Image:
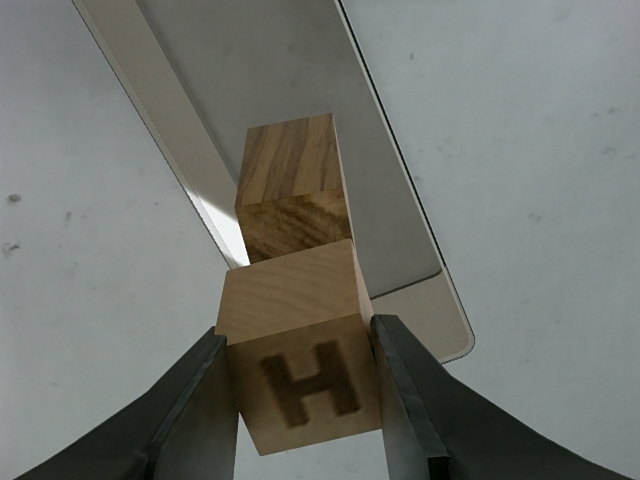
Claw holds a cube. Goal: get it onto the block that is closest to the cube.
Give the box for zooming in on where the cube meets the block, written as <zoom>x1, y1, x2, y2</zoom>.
<zoom>90, 110, 460, 480</zoom>
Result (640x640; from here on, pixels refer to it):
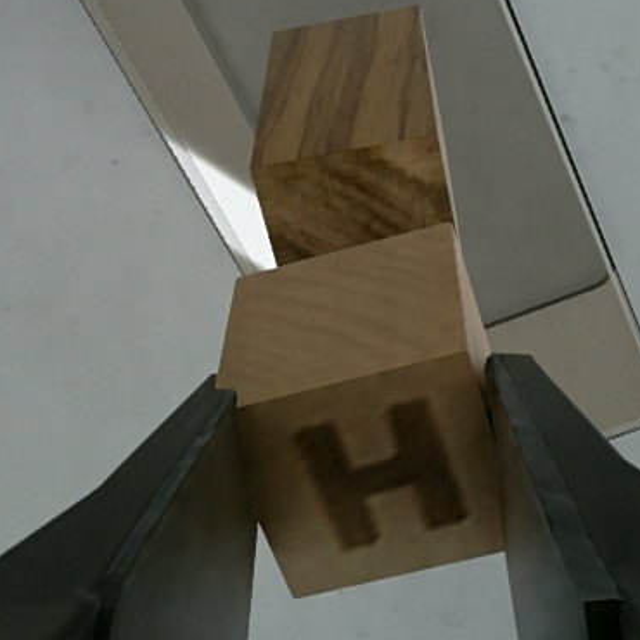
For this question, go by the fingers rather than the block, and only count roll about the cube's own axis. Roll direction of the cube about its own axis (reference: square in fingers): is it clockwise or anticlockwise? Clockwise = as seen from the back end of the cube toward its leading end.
Anticlockwise
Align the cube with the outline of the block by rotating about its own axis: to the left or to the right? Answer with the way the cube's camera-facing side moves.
Right
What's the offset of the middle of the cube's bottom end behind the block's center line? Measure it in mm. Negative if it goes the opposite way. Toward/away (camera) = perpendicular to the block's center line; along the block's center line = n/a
+0.5
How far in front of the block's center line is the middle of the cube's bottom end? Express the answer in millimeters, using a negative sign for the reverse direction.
-0.5
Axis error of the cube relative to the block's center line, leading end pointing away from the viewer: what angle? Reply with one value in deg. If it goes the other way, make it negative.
+1
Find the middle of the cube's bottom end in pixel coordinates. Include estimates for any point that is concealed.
[374, 338]
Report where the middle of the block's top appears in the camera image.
[361, 233]
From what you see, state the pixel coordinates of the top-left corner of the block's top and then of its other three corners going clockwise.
[247, 167], [439, 132], [469, 294], [291, 325]
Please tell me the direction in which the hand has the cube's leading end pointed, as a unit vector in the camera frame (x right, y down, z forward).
[-0.02, -0.47, 0.88]
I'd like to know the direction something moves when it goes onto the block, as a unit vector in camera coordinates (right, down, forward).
[-0.03, -0.50, 0.87]
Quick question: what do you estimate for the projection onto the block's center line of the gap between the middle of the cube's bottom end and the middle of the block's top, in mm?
27.9 mm
